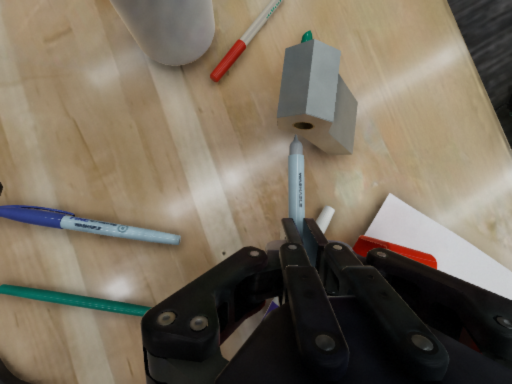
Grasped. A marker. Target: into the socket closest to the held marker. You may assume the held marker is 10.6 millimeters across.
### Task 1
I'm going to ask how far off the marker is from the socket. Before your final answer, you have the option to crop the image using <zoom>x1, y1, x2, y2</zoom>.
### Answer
<zoom>270, 100, 370, 200</zoom>
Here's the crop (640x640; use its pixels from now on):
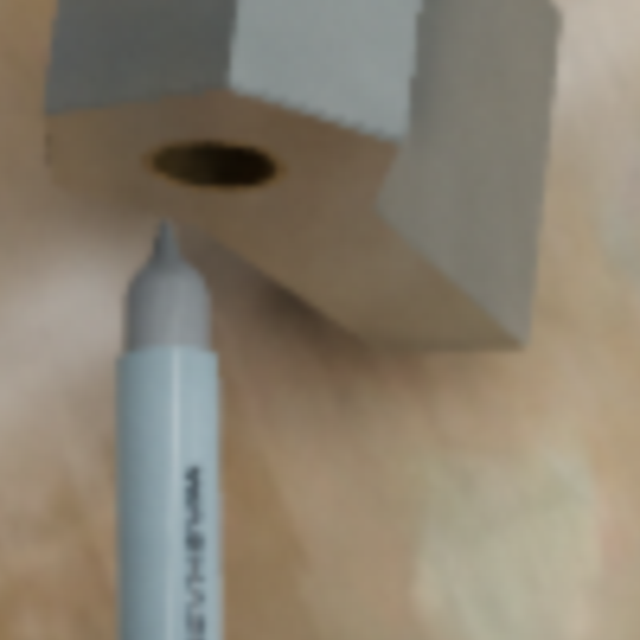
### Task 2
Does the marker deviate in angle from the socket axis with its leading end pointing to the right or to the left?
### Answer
Left
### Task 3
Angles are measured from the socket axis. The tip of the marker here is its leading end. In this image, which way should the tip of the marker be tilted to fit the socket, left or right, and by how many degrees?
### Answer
Right, 7 degrees
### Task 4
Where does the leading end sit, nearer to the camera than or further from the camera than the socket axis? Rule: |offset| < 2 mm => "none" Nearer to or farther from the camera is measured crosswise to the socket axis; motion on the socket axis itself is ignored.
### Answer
Further
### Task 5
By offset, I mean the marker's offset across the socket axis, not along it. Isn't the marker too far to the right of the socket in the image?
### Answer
No
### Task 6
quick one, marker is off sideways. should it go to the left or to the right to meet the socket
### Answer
to the right
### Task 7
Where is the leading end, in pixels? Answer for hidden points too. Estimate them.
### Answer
(165, 221)
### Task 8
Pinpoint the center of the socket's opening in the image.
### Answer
(214, 166)
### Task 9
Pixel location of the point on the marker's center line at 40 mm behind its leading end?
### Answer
(167, 603)
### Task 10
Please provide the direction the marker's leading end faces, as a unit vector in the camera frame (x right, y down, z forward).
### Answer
[0.01, -0.99, 0.12]
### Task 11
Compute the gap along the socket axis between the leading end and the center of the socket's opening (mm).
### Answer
4.0 mm
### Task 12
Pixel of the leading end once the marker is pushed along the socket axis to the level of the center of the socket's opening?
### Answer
(169, 184)
